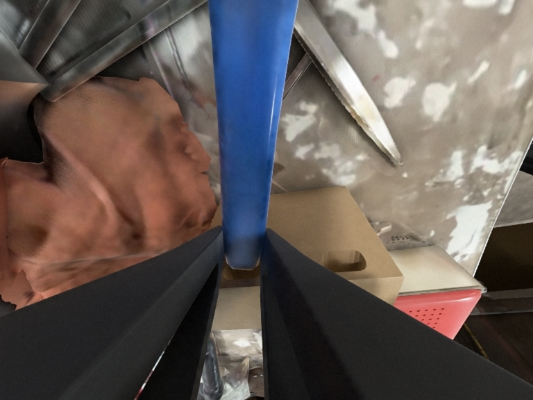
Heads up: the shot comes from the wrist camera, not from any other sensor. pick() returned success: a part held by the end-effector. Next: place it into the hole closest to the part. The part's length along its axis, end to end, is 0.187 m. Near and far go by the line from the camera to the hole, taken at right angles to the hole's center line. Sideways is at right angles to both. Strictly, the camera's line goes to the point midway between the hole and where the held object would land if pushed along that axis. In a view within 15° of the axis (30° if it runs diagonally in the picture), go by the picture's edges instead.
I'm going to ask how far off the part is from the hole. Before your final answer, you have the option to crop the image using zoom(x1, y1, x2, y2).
zoom(130, 140, 300, 310)
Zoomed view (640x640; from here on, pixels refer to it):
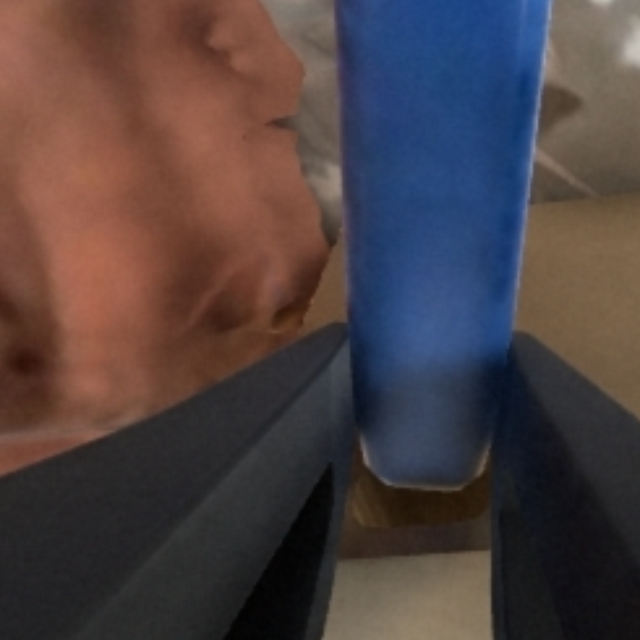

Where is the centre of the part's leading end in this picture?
[425, 471]

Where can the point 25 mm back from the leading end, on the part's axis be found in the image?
[431, 339]

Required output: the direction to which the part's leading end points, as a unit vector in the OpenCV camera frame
[-0.11, 0.75, 0.65]

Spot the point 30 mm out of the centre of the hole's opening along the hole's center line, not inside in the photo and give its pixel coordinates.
[359, 299]

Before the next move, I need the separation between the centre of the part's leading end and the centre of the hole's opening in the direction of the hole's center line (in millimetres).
3 mm

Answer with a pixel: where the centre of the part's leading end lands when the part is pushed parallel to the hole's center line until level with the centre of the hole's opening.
[429, 484]

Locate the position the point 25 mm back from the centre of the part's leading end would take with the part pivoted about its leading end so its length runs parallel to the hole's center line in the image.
[371, 317]

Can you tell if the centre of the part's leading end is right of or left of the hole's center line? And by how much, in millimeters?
0 mm

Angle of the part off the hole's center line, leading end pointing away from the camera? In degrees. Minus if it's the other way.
13

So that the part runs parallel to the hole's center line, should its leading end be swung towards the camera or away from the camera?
towards

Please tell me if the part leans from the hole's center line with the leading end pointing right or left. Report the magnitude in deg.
left, 11 degrees

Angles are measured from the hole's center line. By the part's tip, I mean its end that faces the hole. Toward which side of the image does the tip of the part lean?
Left

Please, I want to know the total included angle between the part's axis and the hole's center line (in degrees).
17 degrees
